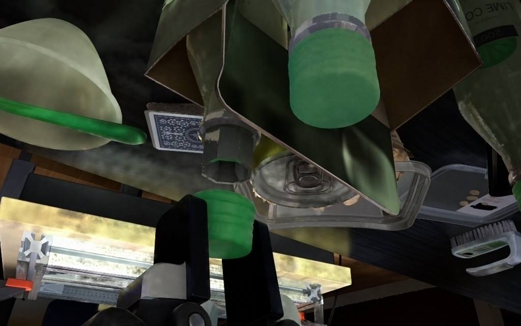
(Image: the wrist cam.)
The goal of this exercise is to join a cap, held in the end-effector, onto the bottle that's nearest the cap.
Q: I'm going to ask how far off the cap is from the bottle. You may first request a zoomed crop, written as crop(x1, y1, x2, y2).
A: crop(140, 130, 300, 290)
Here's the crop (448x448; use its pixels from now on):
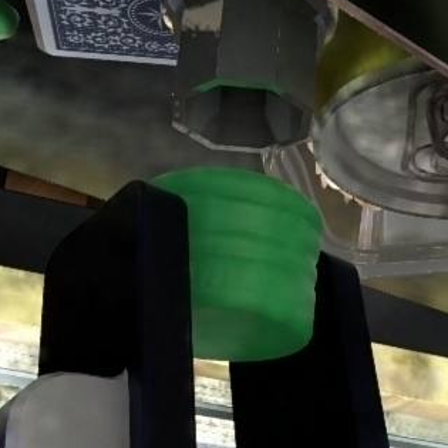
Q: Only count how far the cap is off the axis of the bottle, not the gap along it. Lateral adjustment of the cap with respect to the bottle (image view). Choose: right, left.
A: Right
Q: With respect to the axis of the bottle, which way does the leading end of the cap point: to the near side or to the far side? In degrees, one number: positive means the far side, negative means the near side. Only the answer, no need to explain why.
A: -2
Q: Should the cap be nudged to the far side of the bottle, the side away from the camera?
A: No
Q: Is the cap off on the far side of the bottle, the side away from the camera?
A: Yes
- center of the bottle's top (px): (241, 118)
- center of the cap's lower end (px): (228, 203)
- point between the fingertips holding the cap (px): (202, 262)
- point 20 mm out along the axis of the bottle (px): (230, 252)
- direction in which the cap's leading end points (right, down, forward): [0.07, -0.87, 0.50]
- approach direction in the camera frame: [0.03, -0.85, 0.53]
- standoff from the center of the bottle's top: 12.1 mm
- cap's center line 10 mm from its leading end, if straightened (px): (222, 273)
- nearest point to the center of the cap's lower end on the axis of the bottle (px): (235, 196)
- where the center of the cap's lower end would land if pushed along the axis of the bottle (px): (235, 126)
